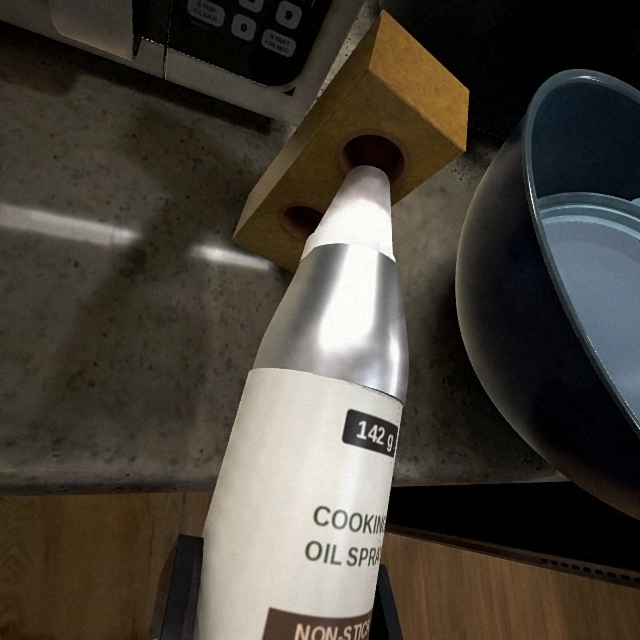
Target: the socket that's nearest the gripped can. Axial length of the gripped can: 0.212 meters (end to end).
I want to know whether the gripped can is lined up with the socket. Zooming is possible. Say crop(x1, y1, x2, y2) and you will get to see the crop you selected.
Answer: crop(260, 110, 510, 360)
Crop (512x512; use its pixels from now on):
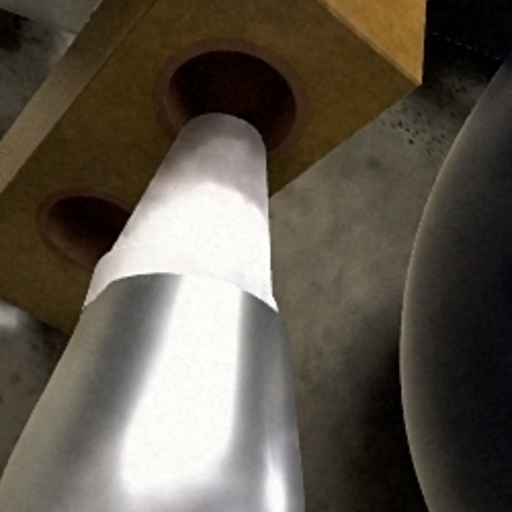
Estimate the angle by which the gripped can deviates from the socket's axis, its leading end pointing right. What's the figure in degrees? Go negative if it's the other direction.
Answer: 1
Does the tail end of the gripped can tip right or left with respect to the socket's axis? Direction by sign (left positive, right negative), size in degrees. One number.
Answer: 1
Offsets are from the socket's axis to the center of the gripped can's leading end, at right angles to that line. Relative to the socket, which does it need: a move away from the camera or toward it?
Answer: toward
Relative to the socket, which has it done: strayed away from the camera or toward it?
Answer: away
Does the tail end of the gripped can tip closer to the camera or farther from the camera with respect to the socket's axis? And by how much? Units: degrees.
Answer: Farther, 7°
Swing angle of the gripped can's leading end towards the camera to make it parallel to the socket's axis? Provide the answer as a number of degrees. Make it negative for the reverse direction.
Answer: -7
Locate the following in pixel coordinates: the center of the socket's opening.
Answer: (229,108)
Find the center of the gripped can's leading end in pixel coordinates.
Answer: (223,136)
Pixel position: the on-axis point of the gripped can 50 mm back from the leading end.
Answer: (176,351)
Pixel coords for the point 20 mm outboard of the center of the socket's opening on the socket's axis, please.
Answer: (215,179)
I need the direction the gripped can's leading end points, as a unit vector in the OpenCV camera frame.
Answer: [0.22, -0.92, 0.34]
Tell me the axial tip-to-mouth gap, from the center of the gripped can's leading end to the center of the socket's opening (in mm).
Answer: 6 mm
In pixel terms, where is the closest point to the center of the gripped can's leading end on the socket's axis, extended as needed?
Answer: (225,129)
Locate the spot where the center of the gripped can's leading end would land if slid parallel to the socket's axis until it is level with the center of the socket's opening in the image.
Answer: (227,115)
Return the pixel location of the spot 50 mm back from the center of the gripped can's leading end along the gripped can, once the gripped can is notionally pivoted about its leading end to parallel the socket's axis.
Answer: (182,336)
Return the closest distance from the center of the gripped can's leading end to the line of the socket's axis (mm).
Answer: 2 mm
